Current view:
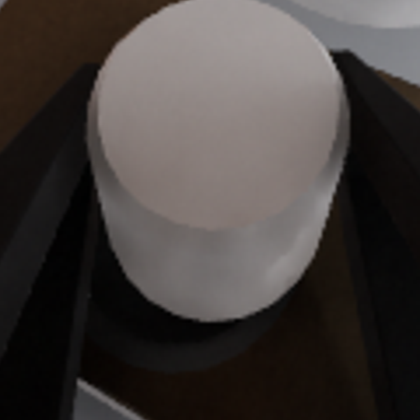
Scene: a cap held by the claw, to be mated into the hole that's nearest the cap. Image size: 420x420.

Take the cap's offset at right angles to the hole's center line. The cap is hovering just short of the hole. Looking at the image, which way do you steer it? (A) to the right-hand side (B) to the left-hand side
B

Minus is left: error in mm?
5.6 mm

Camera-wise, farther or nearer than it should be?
Farther

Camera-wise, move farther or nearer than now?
Nearer

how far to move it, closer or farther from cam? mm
closer, 1.6 mm

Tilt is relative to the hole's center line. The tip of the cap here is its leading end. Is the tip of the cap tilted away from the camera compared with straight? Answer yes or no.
no

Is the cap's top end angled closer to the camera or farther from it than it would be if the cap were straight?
It's angled farther from the camera.

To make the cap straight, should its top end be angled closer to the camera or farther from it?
It should be angled closer to the camera.
